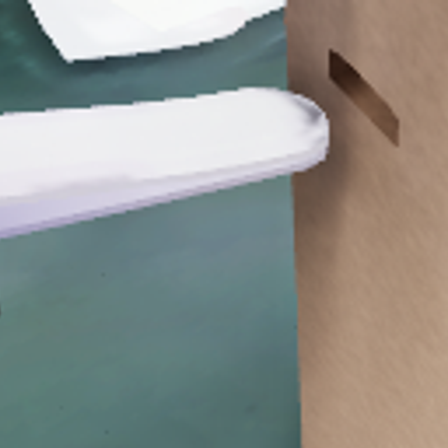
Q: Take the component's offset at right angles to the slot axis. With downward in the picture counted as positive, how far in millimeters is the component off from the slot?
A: +1 mm

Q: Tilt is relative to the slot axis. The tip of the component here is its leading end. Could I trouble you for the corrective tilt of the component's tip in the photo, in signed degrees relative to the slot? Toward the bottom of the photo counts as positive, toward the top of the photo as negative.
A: -7.9°

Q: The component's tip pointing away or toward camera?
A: away

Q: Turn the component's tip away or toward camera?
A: toward

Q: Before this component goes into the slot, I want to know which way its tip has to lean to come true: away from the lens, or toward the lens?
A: Toward the lens

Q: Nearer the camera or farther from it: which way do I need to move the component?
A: Nearer the camera.

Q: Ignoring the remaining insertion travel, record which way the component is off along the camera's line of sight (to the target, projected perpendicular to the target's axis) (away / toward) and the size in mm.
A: Away, 8 mm

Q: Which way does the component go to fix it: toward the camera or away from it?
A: Toward the camera, 8 mm.
